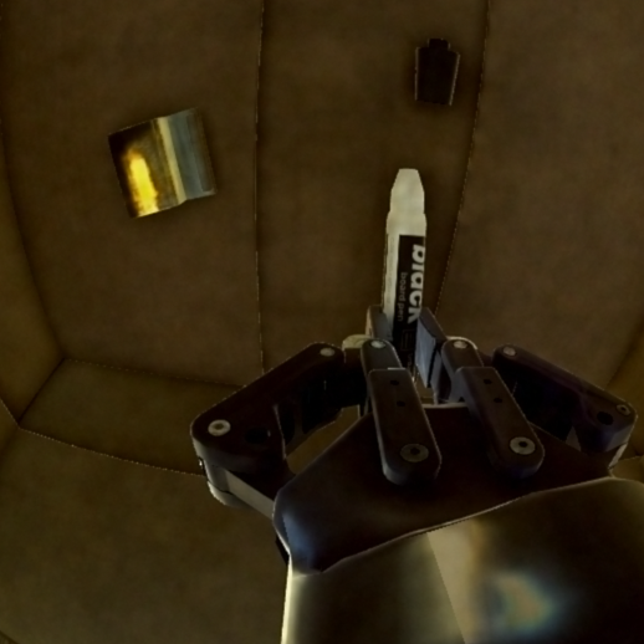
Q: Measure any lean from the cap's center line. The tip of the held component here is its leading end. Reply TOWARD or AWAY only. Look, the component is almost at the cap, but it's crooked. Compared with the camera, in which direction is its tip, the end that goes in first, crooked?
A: AWAY
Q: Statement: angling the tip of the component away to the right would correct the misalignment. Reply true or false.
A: true
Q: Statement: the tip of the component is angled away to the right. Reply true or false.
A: false
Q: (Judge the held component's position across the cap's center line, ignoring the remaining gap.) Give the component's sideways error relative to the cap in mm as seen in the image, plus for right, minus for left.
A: -7 mm
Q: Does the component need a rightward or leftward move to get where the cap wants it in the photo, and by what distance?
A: Rightward, 7 mm
